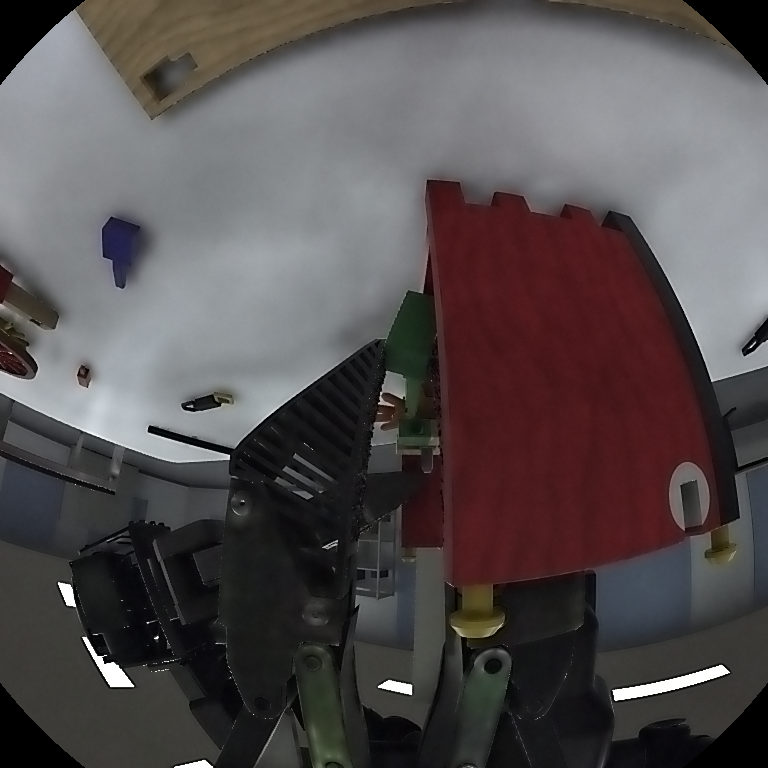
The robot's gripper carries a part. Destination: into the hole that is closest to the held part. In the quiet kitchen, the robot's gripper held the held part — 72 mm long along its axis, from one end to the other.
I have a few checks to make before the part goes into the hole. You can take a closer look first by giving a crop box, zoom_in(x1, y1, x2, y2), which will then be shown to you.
zoom_in(340, 380, 440, 480)
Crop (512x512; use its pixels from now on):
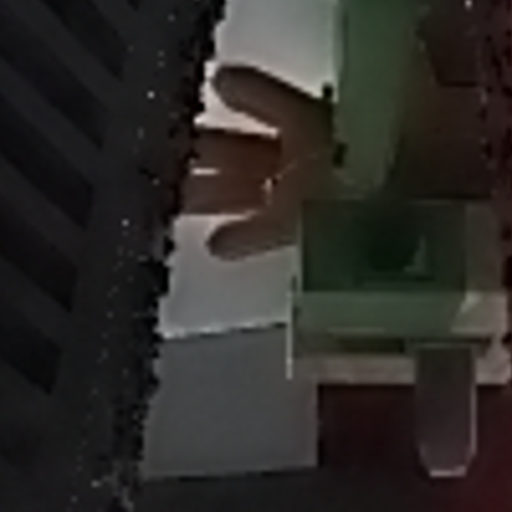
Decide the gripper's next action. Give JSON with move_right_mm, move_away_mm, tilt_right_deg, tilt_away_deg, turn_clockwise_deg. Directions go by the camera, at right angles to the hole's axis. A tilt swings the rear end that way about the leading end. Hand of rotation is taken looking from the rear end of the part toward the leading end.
{"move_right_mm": 4.5, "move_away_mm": -4.6, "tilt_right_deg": 1, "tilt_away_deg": -5, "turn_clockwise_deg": -17}
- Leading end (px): x=360, y=181
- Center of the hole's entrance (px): x=395, y=246
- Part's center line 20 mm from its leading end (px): x=374, y=72
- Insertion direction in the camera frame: [0.01, 0.45, 0.89]
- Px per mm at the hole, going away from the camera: 10.4
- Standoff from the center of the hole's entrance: 2.1 mm
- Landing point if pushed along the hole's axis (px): x=358, y=190
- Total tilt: 5°
